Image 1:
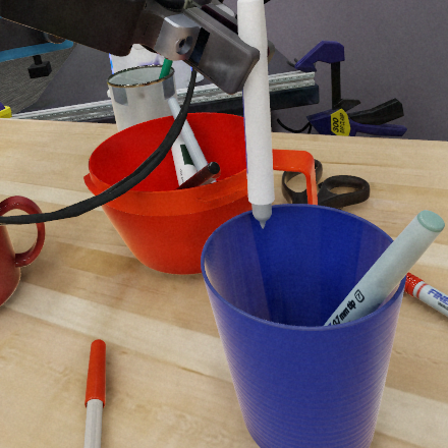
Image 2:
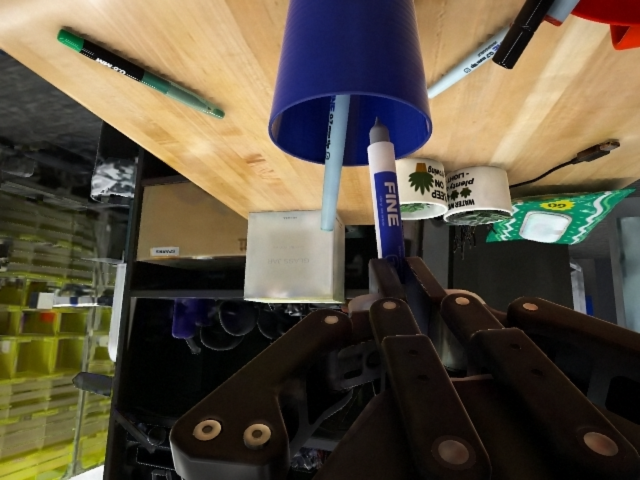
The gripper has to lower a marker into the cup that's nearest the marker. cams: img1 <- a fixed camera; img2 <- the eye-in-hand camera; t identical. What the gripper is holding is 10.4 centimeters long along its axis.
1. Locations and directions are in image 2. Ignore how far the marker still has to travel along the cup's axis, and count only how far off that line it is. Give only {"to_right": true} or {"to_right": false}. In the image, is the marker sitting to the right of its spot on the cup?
{"to_right": true}

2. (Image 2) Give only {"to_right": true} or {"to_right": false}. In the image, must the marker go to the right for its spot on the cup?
{"to_right": false}

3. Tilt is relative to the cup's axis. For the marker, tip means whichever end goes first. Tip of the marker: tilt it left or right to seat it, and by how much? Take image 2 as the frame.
Right by 5°

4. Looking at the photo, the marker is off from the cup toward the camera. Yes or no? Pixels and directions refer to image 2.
Yes
